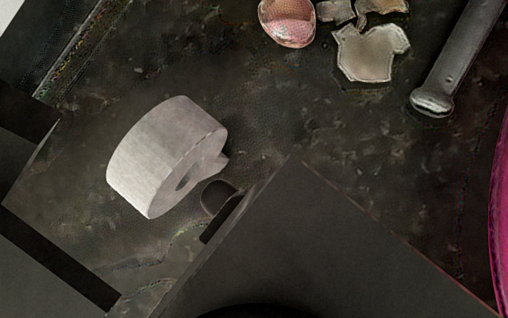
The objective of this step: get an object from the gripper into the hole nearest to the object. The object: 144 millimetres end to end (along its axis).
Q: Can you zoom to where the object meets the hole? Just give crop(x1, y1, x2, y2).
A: crop(130, 120, 230, 220)
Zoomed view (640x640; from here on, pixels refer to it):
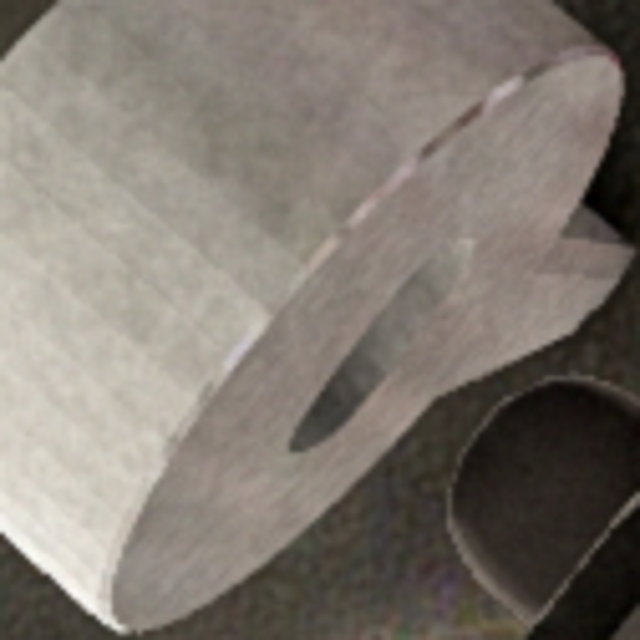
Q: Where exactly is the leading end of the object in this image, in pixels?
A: (486, 427)
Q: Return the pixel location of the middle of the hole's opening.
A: (382, 345)
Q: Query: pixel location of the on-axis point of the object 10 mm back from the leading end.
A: (580, 508)
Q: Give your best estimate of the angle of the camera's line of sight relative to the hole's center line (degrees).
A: 77
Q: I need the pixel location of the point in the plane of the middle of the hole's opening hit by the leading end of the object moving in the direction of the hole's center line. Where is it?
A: (396, 350)
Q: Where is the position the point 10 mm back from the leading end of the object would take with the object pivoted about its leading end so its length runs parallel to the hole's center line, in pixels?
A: (581, 508)
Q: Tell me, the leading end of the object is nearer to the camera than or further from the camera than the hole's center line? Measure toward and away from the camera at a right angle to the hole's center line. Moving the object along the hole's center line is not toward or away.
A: further
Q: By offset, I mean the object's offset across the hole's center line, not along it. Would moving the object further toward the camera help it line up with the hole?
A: Yes
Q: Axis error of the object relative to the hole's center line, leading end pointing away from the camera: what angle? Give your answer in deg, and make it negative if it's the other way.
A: 1
